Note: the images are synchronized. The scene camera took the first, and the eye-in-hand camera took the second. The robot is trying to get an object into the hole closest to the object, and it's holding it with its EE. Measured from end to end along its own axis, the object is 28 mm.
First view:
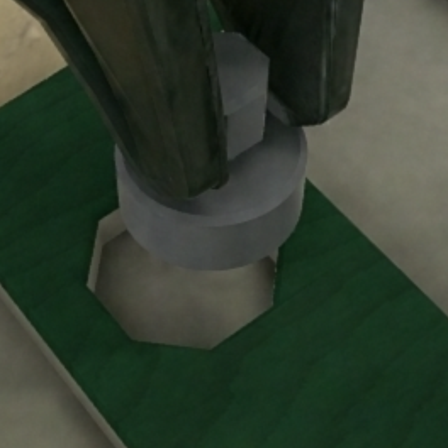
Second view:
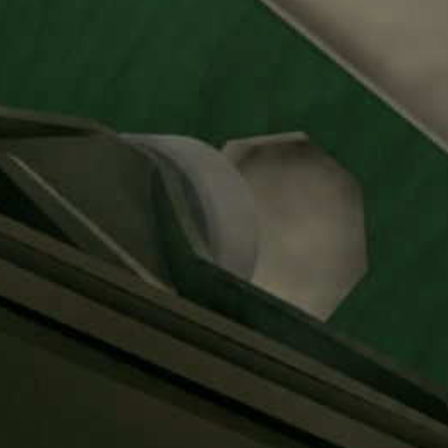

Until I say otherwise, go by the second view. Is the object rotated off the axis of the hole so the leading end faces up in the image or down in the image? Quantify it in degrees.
5° up
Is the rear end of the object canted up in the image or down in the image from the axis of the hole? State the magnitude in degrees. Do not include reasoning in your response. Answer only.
5° down
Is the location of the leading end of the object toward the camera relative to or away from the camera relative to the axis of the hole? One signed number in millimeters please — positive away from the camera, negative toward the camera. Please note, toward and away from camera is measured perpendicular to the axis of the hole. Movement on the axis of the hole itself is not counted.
+4.0
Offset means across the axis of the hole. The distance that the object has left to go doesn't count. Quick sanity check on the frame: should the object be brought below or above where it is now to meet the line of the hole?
Above
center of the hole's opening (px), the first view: (182, 259)
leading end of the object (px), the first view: (209, 199)
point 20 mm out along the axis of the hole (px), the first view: (180, 192)
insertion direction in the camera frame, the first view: [0.12, 0.51, 0.85]
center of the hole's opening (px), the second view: (266, 234)
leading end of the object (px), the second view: (175, 232)
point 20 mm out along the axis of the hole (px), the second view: (196, 228)
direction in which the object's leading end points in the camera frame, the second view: [0.55, 0.04, 0.83]
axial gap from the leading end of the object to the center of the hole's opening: 18.5 mm
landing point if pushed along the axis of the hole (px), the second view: (241, 237)
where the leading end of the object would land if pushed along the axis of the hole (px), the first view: (209, 260)
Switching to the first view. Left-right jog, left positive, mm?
4.1 mm
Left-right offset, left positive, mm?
-4.1 mm
